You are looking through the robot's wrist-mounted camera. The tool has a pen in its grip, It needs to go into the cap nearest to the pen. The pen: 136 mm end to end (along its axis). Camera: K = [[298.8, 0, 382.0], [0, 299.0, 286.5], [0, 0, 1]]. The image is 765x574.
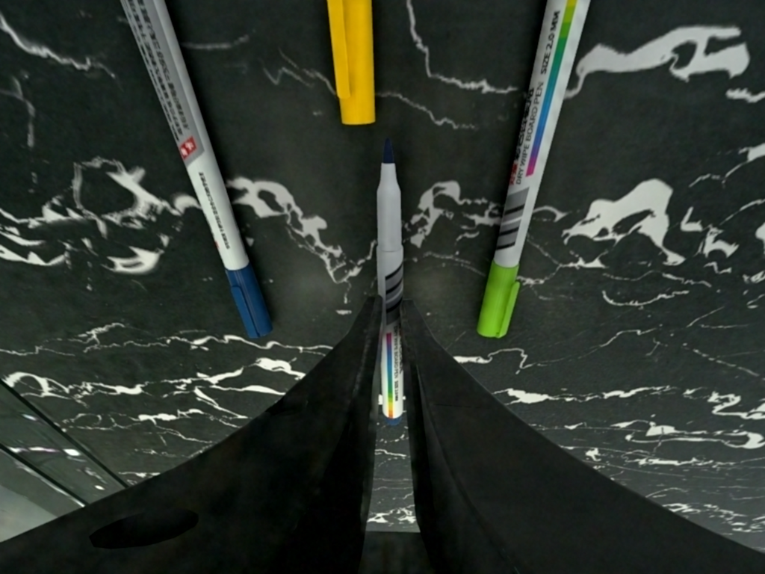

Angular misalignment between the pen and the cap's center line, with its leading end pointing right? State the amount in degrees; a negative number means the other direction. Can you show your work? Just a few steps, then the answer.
Leading end at (387, 137)
50 mm back along its center line: (390, 277)
If it were straight, that would be at (390, 271)
The difference has a component of 1.0 px left
At about 2.46 px/mm, that's 1.0 / 2.46 = 0.4 mm
Its tail end leans asin(0.4 / 50) = 0° that way
Answer: 0
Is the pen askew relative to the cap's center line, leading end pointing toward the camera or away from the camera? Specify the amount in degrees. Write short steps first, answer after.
Leading end at (387, 137)
50 mm back along its center line: (390, 277)
If it were straight, that would be at (390, 271)
The difference has a component of 7.0 px toward the camera
At about 1.36 px/mm, that's 7.0 / 1.36 = 5.1 mm
Its tail end leans asin(5.1 / 50) = 6° that way, so its leading end points away from the camera
Answer: Away, 6°
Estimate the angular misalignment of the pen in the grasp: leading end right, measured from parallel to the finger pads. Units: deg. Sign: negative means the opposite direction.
0
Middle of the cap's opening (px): (358, 121)
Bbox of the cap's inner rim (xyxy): [344, 120, 372, 124]
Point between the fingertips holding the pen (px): (390, 292)
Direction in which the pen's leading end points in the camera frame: [-0.03, -0.87, -0.50]
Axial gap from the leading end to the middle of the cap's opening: 3.6 mm
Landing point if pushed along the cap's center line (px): (387, 124)
